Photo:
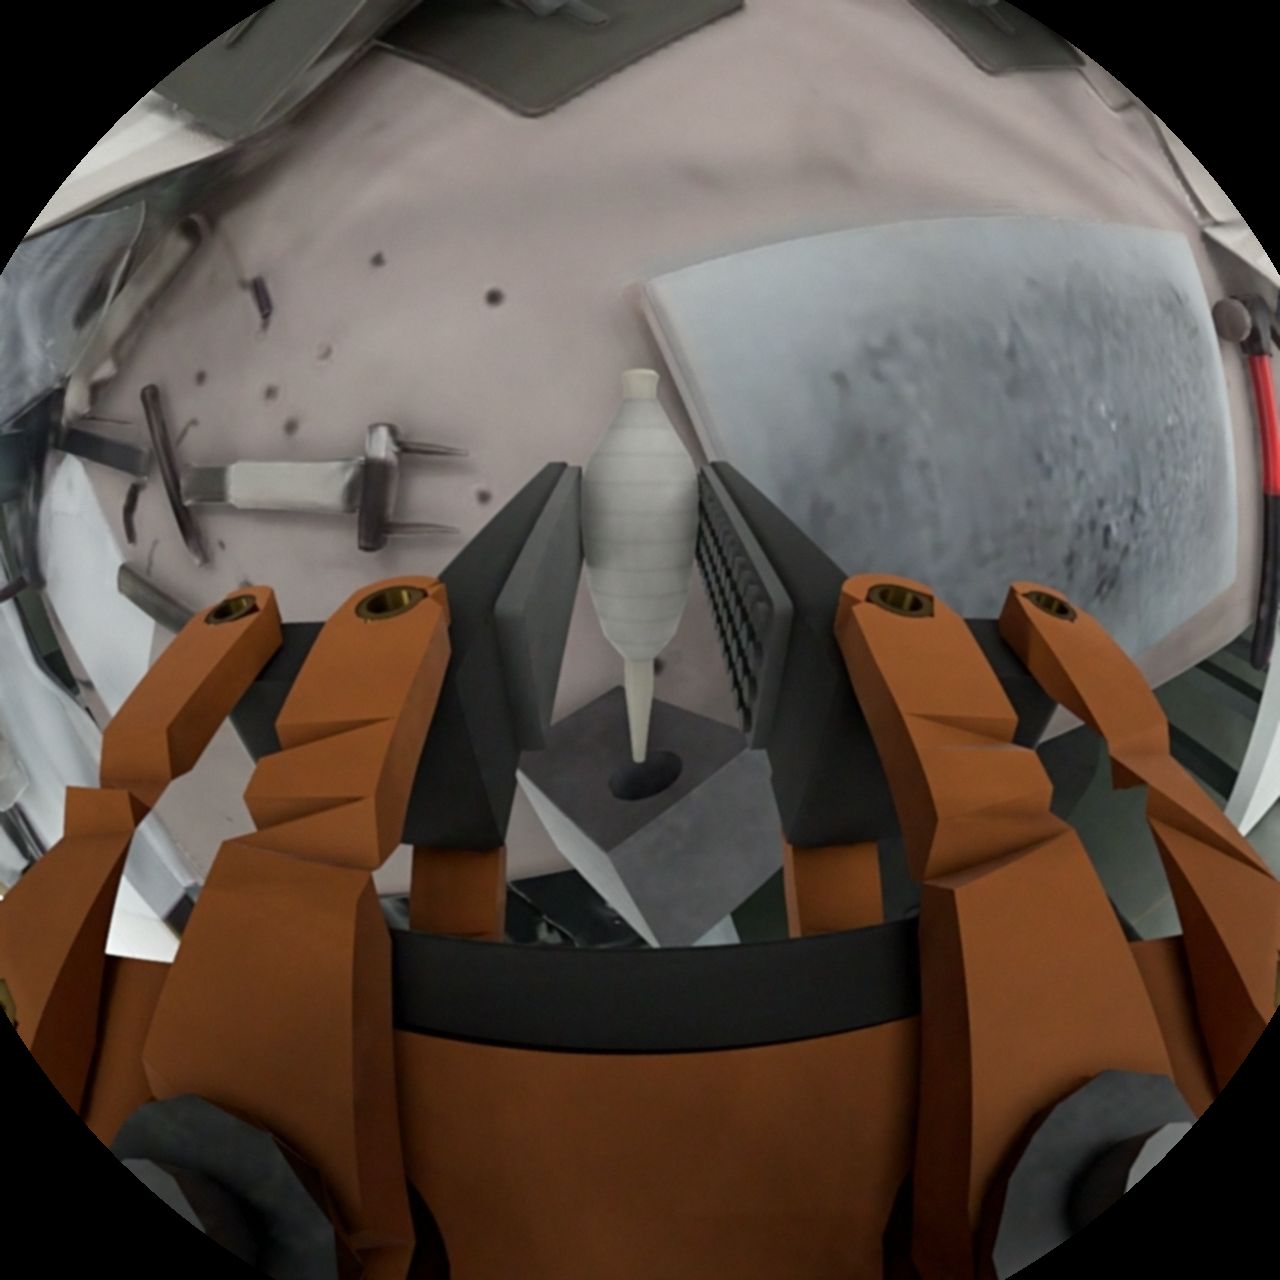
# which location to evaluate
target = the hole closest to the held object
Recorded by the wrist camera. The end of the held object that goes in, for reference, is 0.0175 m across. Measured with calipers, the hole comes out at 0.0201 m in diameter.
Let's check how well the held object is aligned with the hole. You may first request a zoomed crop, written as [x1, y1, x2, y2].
[400, 380, 840, 820]
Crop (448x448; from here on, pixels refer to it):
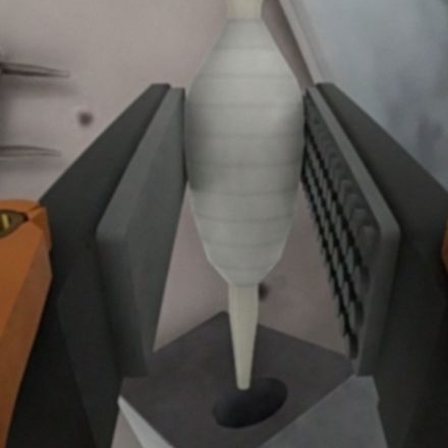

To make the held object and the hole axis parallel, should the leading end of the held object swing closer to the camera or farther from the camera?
Closer

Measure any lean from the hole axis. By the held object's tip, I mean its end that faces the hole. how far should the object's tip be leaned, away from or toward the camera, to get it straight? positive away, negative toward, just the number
-5.2°

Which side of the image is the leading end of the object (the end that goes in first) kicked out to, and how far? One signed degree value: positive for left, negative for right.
19.0°

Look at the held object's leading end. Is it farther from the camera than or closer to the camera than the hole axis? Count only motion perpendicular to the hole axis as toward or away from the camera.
Farther
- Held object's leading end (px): [243, 386]
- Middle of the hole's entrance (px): [249, 401]
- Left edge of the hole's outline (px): [212, 417]
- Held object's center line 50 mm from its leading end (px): [244, 184]
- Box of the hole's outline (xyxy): [212, 377, 287, 428]
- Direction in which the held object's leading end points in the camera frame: [0.00, 0.93, 0.36]
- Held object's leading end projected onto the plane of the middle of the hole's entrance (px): [249, 399]
